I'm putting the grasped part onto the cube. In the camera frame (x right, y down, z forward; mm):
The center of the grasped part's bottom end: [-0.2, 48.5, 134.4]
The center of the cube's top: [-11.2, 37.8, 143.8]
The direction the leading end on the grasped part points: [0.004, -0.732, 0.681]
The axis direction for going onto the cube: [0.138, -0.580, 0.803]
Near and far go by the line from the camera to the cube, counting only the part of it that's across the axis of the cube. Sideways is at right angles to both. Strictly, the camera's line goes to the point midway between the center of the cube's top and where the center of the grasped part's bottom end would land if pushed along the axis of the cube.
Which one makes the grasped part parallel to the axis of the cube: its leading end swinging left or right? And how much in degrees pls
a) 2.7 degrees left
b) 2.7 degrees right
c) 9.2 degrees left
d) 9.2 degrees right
d
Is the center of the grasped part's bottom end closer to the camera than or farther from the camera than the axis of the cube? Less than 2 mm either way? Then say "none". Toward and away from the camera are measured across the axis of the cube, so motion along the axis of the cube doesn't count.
none
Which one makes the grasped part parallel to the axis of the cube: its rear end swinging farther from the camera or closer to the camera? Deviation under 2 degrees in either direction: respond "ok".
closer
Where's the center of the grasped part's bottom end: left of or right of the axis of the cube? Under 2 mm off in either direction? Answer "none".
right
